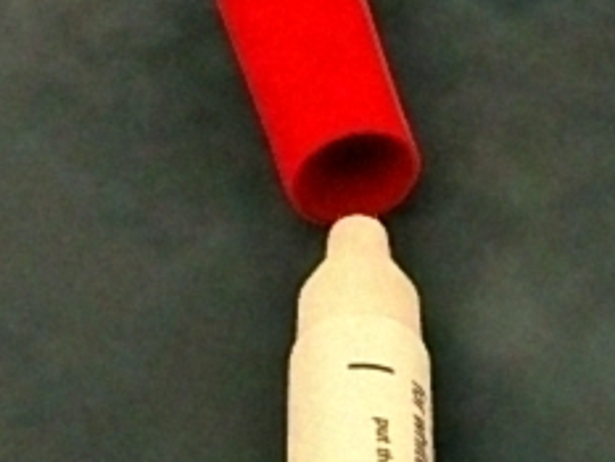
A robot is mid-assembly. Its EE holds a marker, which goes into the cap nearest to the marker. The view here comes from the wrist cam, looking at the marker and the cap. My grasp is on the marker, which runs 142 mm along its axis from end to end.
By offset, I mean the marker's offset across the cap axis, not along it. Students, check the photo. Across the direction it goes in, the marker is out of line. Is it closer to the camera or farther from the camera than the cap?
Farther

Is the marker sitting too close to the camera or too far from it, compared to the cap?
Too far

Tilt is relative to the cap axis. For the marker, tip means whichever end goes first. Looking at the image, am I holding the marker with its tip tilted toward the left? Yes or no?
No

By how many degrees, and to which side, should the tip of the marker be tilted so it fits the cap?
12° to the left

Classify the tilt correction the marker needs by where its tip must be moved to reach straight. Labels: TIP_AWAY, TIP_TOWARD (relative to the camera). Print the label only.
TIP_TOWARD

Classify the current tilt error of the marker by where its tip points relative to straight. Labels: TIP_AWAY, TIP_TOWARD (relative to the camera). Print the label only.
TIP_AWAY
